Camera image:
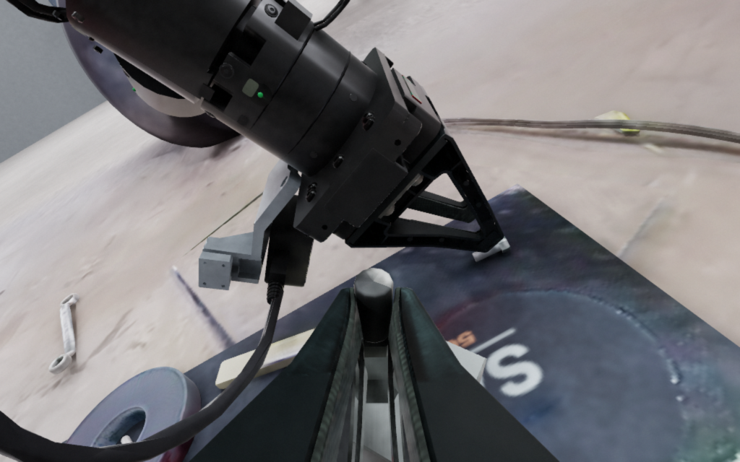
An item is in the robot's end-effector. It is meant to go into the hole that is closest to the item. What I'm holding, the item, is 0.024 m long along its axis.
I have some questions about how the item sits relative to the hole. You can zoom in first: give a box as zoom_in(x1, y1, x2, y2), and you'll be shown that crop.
zoom_in(270, 230, 460, 420)
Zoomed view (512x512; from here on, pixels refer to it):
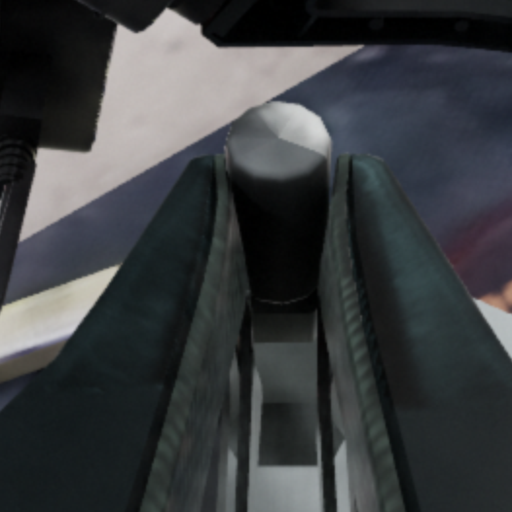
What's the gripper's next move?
It's lined up and straight, so slide it straight in.
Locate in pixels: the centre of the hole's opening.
[283, 397]
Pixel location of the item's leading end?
[280, 302]
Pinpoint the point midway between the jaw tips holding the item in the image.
[277, 216]
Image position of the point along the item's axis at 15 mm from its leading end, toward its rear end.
[280, 204]
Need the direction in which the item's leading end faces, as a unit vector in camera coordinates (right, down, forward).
[0.00, 0.75, 0.66]
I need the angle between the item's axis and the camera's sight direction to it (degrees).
34
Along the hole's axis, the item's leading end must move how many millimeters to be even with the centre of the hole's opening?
14.9 mm
